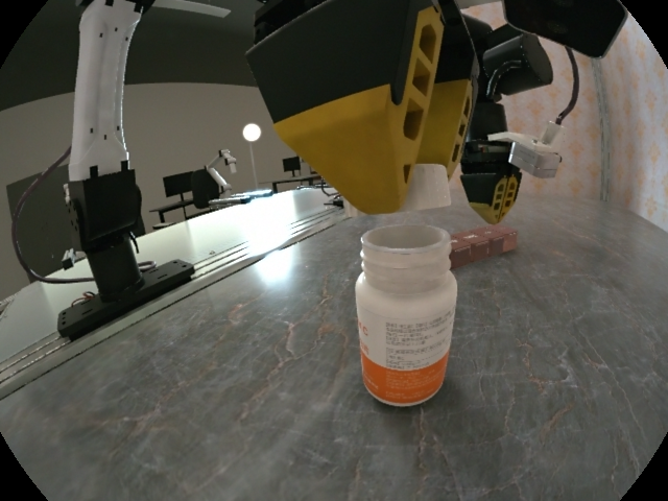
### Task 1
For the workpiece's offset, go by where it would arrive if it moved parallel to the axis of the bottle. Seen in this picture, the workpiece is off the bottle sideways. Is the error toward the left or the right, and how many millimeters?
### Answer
Toward the left, 2.4 mm
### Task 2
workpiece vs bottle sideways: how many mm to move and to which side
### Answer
2.4 mm, right
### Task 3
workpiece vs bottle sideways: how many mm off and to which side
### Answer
2.4 mm, left
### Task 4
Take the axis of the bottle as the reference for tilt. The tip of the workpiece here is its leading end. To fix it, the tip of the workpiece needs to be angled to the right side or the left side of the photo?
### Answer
It needs to be angled to the left side.
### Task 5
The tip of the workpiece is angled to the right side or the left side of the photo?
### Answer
It is angled to the right side.
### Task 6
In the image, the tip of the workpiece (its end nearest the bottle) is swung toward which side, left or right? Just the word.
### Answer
right
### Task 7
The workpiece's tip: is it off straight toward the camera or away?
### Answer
Toward, by 9°.
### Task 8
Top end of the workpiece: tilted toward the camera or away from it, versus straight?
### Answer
Away
